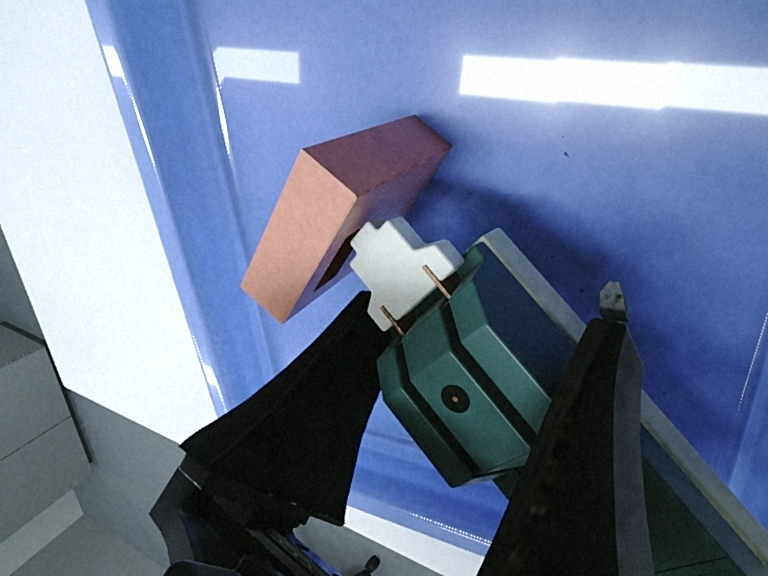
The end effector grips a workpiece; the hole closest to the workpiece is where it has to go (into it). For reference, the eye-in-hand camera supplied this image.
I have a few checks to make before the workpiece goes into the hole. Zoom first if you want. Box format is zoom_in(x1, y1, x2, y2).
zoom_in(220, 90, 570, 440)
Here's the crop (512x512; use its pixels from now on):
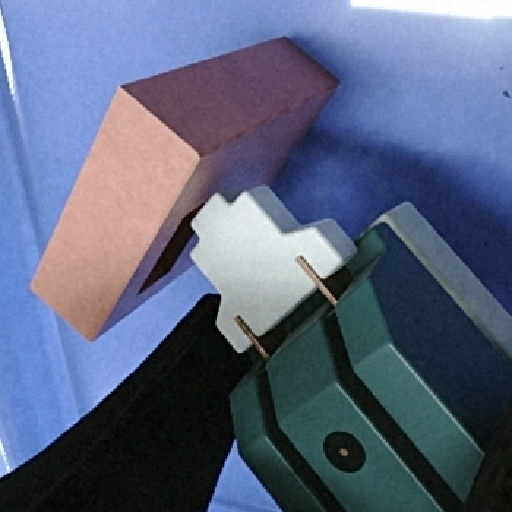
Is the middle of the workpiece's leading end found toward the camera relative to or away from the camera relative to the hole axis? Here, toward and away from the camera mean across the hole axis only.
toward
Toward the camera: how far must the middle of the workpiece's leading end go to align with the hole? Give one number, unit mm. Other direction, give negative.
-10.6
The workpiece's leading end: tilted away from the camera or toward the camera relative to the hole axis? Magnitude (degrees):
away, 3 degrees
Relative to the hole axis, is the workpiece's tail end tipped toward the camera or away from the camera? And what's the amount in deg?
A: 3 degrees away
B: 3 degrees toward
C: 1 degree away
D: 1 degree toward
B
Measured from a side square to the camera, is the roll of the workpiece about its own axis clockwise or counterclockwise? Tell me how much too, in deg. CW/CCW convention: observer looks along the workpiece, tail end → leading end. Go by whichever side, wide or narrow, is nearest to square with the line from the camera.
counterclockwise, 34 degrees
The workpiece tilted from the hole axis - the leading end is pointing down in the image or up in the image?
up
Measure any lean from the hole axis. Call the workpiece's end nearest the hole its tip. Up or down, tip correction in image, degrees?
Down 10°
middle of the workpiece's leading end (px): (213, 203)
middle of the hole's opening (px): (176, 246)
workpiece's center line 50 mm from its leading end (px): (378, 404)
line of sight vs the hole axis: 78 degrees
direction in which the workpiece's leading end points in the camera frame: [-0.63, -0.77, 0.14]
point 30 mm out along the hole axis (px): (282, 339)
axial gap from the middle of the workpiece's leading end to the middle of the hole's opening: 2.2 mm
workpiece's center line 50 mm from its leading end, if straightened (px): (408, 372)
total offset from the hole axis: 15.6 mm
